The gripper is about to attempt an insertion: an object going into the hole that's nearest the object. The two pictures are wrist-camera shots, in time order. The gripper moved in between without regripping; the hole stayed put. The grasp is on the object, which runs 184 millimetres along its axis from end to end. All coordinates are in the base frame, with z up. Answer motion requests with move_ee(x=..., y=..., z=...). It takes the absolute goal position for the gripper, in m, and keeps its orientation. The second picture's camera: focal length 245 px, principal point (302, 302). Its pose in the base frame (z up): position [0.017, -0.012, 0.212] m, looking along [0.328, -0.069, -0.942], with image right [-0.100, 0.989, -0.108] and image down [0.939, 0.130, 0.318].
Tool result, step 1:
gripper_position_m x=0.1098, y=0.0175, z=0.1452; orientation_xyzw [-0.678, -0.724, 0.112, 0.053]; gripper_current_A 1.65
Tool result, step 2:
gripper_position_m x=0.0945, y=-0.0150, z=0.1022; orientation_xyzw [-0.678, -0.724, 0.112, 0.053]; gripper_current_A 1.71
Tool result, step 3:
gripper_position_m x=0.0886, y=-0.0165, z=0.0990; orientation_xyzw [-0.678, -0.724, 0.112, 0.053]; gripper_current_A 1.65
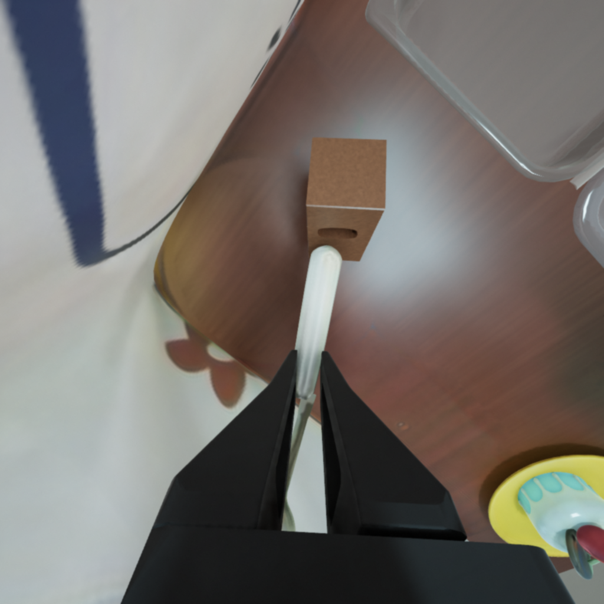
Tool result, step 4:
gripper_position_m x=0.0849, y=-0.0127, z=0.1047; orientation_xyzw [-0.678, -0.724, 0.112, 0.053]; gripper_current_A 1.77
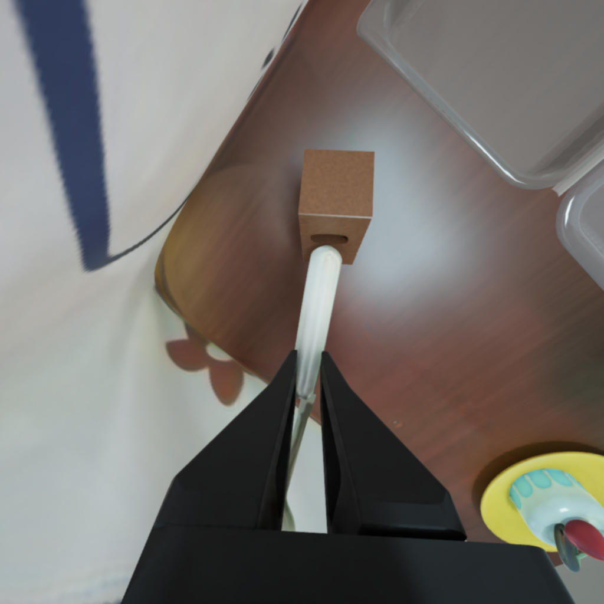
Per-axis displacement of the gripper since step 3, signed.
x=-0.0037, y=0.0038, z=0.0057

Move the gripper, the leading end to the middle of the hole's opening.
move_ee(x=0.0807, y=-0.0129, z=0.1054)

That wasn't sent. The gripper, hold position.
move_ee(x=0.0849, y=-0.0127, z=0.1047)
